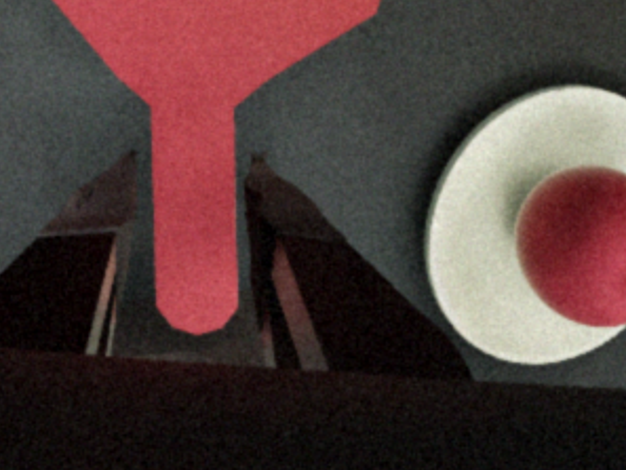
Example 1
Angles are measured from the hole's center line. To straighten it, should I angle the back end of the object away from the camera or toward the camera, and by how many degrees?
Away from the camera, 4 degrees
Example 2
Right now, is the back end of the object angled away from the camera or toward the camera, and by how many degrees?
Toward the camera, 4 degrees
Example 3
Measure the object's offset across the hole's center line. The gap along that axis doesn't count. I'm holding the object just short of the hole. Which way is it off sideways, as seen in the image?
Right.
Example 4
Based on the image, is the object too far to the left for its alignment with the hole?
No
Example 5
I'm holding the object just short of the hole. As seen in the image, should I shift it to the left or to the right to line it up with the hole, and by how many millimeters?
To the left, 7.5 mm
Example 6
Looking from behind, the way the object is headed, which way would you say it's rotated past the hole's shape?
Clockwise.
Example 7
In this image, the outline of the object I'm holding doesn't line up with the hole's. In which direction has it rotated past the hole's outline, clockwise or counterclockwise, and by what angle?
Clockwise, 9°.
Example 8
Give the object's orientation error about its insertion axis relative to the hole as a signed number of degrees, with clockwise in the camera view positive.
9°
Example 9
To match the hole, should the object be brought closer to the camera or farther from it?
Closer
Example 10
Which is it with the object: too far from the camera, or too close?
Too far from the camera, 6.0 mm.
